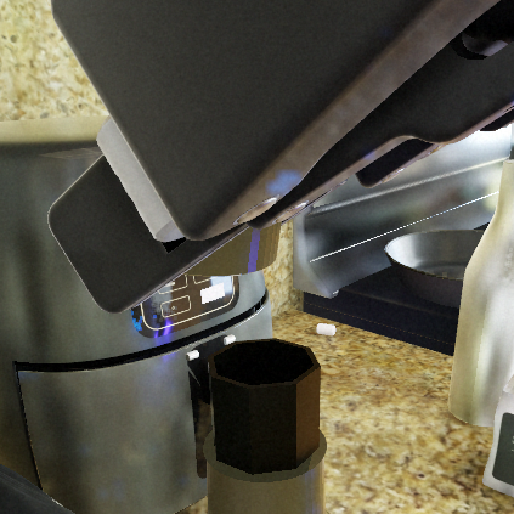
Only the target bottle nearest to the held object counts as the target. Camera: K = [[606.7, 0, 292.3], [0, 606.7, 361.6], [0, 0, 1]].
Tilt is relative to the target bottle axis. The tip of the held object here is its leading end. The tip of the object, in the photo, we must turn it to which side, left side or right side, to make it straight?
right

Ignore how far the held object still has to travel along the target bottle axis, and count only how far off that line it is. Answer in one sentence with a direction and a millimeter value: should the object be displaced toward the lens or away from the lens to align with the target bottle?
It should be displaced 7.0 mm away from the lens.

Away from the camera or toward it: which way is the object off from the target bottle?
toward

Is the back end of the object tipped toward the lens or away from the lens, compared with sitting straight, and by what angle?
Toward the lens, 3°

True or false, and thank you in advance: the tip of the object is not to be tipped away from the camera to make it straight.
True
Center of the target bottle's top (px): [262, 361]
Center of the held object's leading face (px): [195, 247]
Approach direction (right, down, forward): [0.00, 0.90, 0.44]
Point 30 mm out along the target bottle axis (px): [259, 232]
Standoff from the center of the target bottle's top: 29.2 mm
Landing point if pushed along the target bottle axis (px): [205, 378]
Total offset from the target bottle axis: 14.7 mm
